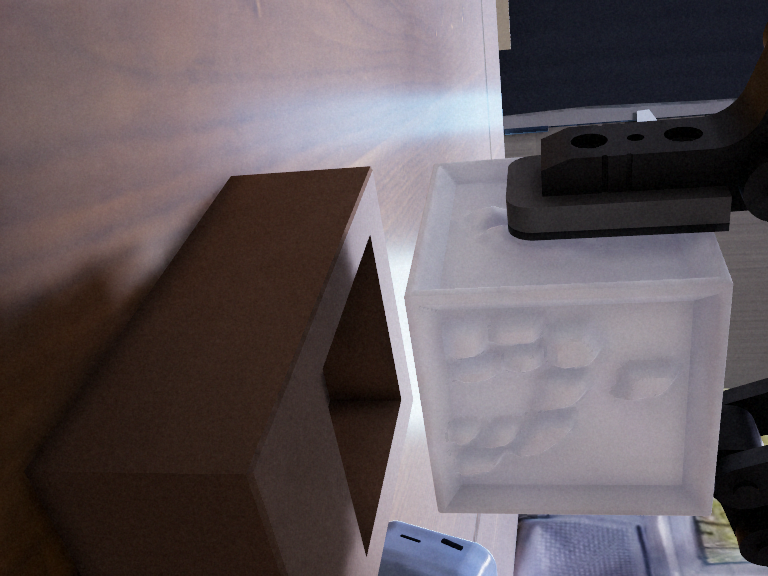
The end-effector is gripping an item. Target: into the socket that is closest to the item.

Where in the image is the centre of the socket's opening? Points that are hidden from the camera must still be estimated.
(368, 389)

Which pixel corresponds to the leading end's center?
(435, 330)

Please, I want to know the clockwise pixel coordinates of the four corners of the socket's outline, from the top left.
(370, 233), (401, 399), (366, 558), (320, 375)

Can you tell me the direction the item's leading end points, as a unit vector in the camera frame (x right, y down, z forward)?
[-0.98, 0.04, 0.20]

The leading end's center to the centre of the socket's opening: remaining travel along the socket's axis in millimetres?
20 mm

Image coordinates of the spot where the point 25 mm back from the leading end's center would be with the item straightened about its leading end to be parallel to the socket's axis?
(556, 327)

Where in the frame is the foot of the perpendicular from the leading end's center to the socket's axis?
(450, 389)

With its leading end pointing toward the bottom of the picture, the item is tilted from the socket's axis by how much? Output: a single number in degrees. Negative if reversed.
1

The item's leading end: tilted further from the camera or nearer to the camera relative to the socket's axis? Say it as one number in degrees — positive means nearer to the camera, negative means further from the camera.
1

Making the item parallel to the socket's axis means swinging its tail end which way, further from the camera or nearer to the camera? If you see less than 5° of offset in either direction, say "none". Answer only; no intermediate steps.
none

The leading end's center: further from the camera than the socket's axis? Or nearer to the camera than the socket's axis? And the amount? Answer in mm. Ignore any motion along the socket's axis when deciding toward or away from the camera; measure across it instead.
20 mm nearer

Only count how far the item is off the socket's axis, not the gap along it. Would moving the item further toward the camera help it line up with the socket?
No
